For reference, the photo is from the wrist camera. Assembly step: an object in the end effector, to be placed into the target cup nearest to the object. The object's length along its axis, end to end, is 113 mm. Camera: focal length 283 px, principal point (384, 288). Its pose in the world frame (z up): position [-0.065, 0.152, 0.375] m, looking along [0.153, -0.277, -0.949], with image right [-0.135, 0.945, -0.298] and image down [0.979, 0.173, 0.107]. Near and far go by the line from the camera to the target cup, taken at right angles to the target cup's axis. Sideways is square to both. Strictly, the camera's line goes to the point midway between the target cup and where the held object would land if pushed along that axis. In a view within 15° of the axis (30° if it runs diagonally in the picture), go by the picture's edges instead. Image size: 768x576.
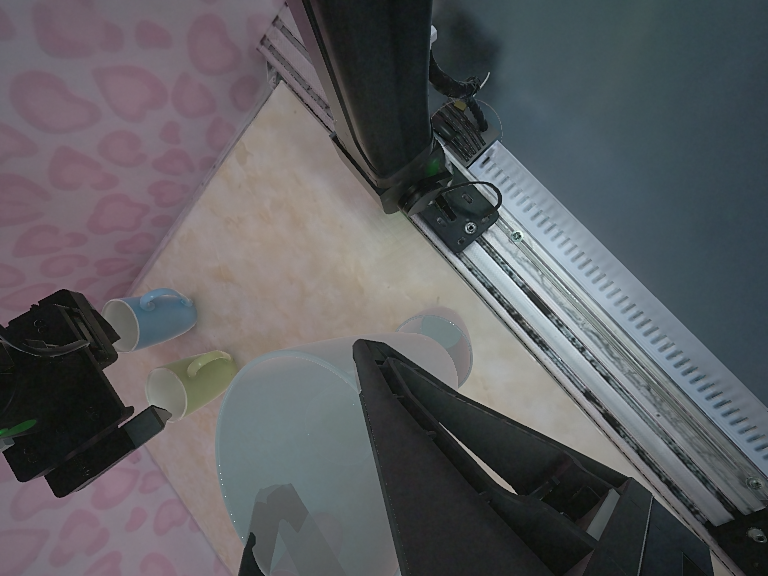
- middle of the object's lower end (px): (414, 375)
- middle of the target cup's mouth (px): (429, 356)
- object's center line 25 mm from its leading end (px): (400, 387)
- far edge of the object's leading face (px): (398, 411)
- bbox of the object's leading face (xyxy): [376, 332, 458, 418]
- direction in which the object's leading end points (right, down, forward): [0.43, 0.00, 0.90]

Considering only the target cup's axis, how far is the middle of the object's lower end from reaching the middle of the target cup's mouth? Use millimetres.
Unclear at this size: about 58 to 87 mm. A closer look would settle it.
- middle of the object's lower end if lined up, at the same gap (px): (411, 396)
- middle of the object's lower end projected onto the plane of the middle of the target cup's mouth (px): (431, 341)

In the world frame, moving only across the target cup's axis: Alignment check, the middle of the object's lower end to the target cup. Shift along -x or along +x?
+x

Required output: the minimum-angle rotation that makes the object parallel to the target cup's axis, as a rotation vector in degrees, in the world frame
[-9, 4, 0]

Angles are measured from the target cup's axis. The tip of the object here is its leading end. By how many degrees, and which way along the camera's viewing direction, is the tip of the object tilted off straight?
2.0° away from the camera

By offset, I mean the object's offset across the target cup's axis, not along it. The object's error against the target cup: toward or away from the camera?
Toward

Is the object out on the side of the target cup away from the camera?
No

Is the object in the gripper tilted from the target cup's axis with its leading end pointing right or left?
right

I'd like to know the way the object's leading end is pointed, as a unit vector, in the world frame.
[0.08, 0.16, -0.98]
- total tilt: 10.1 degrees
